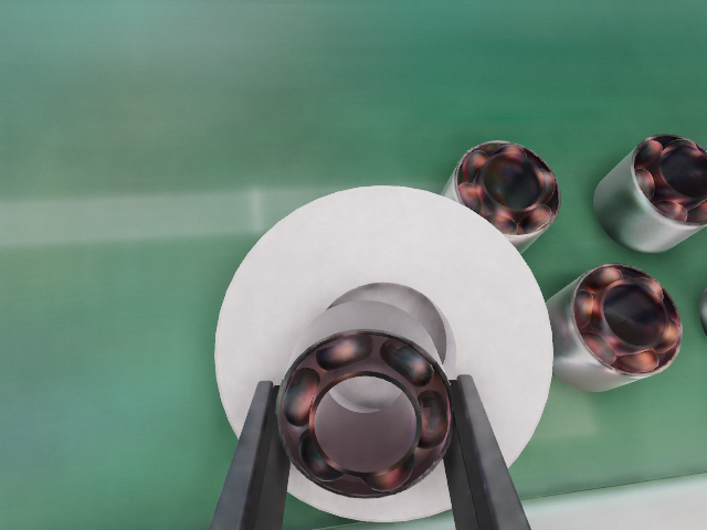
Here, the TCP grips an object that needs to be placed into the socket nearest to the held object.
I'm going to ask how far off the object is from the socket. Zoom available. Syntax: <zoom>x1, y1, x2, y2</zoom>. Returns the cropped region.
<zoom>210, 220, 520, 530</zoom>
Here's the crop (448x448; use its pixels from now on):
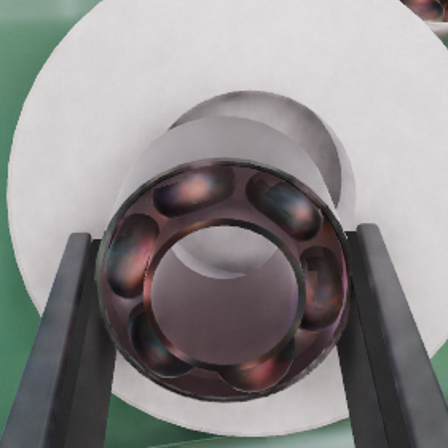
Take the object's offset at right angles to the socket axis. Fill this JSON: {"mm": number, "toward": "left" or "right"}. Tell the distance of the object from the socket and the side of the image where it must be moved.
{"mm": 5.7, "toward": "right"}
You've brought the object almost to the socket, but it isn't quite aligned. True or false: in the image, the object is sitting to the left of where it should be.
True
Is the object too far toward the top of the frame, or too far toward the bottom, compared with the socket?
Too far toward the bottom
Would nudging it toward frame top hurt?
No
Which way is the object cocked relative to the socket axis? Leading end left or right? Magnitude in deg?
0 degrees
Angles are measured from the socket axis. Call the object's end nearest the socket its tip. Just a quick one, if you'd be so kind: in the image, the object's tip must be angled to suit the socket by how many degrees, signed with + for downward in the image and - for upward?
+8°
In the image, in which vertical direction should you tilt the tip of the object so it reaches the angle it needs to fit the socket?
Down
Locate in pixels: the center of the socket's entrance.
(250, 196)
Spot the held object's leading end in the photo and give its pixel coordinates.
(223, 220)
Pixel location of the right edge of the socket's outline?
(356, 196)
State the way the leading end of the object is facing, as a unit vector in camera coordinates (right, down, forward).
[0.02, -0.16, 0.99]
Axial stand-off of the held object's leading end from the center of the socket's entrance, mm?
Unclear when looking along the axis: about 0 to 16 mm. A look from the side would settle it.
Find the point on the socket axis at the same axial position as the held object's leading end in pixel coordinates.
(251, 201)
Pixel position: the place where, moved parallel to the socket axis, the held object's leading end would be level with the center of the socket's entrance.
(223, 214)
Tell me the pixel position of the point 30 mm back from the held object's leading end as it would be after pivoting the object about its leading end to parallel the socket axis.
(224, 255)
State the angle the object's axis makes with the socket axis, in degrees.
8 degrees
